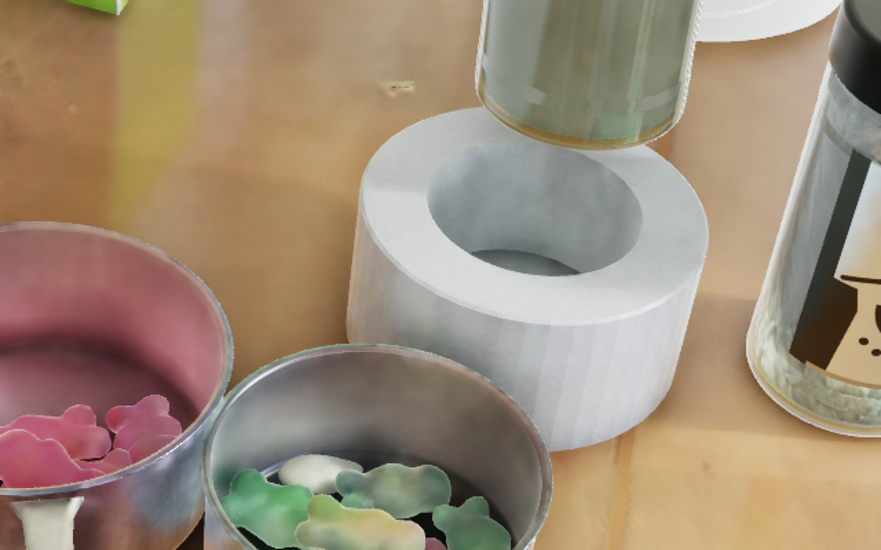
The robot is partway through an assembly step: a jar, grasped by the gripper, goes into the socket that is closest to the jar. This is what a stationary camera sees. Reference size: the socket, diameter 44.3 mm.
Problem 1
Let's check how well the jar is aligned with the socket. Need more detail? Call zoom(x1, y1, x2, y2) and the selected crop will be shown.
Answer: zoom(320, 0, 770, 450)
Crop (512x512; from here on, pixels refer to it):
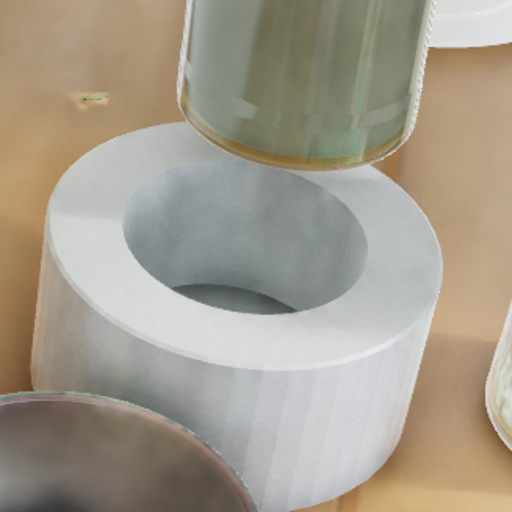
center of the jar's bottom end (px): [295, 112]
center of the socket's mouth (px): [245, 234]
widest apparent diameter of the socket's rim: 248 px
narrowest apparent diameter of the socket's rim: 149 px
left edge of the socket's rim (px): [124, 211]
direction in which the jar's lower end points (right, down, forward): [-0.08, 0.80, 0.60]
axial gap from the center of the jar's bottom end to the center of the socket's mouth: 13.5 mm
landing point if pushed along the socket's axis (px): [283, 171]
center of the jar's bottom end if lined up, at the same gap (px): [256, 173]
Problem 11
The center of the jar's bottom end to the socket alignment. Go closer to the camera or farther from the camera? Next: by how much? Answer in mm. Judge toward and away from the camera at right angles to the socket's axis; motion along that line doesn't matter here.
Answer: 21.1 mm closer
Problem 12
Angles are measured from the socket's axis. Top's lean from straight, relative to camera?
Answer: 3° away from the camera.
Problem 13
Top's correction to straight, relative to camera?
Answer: 3° toward the camera.
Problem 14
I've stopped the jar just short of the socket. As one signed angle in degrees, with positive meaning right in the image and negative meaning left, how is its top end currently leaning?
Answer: -3°
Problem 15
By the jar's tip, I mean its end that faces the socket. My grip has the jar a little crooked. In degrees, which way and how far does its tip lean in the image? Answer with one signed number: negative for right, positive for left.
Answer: -3°
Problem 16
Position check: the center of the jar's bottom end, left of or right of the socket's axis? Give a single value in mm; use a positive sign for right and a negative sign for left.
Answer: 4.7
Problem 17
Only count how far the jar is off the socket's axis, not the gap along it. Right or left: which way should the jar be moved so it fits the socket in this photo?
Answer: left
